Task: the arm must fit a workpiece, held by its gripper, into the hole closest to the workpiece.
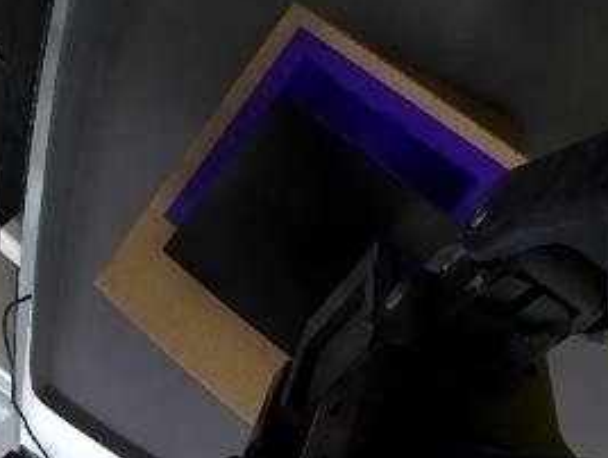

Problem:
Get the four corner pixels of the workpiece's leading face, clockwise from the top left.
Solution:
(282, 89), (462, 223), (331, 374), (164, 248)
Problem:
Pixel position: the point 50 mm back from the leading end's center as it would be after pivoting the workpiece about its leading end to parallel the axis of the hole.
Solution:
(250, 263)
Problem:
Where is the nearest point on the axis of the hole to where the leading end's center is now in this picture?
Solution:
(322, 202)
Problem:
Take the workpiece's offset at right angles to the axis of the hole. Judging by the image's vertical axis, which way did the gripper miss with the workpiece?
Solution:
Down
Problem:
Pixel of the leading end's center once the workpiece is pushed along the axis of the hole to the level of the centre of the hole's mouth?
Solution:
(316, 236)
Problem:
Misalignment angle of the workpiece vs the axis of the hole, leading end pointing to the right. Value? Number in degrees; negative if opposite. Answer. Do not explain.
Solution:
-6
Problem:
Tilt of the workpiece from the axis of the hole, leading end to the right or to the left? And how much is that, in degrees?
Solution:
left, 6°
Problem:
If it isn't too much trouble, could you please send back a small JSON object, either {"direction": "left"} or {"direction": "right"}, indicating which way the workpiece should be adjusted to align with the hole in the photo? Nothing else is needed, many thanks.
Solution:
{"direction": "right"}
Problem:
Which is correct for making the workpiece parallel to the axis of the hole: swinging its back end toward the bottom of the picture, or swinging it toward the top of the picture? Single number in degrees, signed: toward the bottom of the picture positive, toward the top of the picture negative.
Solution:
-10
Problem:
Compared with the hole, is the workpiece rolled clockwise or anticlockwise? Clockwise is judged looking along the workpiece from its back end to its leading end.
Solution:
clockwise
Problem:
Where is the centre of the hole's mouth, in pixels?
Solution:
(330, 200)
